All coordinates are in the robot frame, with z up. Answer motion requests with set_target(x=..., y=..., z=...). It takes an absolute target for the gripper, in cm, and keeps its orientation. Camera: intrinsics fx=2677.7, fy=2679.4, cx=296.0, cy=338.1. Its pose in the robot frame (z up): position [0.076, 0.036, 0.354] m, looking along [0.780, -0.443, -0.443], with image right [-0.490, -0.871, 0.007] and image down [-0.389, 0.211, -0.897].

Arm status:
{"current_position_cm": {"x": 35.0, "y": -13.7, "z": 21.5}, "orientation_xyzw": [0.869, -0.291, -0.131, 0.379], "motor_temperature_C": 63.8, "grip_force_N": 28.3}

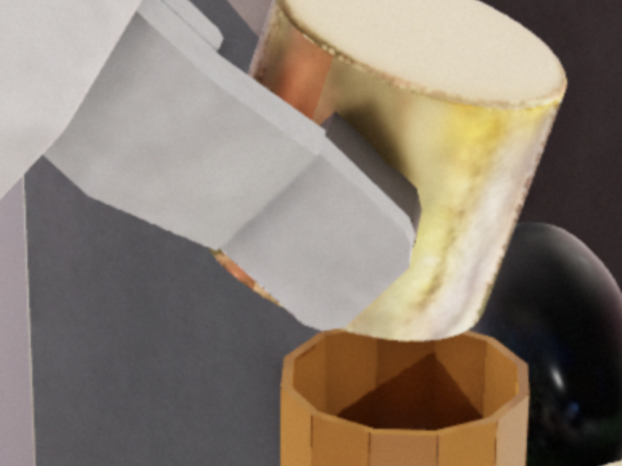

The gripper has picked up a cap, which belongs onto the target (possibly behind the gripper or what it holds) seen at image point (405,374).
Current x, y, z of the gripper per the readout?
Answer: {"x": 35.0, "y": -13.7, "z": 21.5}
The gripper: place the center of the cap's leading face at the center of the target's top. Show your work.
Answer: Now at {"x": 35.0, "y": -13.7, "z": 21.5}
Move by {"x": -0.5, "y": -0.7, "z": -1.6}
x: 35.0 - 0.5 = 34.5
y: -13.7 - 0.7 = -14.4
z: 21.5 - 1.6 = 19.9
Answer: set_target(x=34.5, y=-14.4, z=19.9)
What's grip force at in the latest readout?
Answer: 28.3 N
